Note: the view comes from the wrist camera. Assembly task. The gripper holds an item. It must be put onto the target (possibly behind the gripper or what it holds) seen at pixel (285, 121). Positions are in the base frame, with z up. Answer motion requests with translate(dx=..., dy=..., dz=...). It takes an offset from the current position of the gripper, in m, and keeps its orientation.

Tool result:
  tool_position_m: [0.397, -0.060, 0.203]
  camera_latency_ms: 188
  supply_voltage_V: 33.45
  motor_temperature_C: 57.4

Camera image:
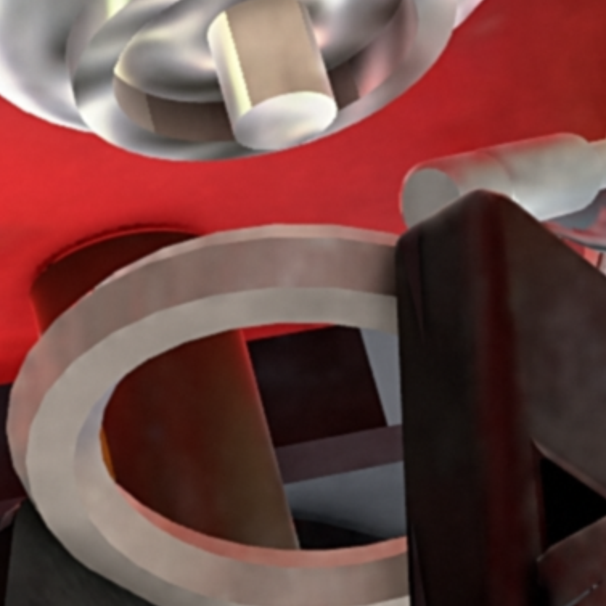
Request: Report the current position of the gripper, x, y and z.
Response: [0.397, -0.060, 0.203]
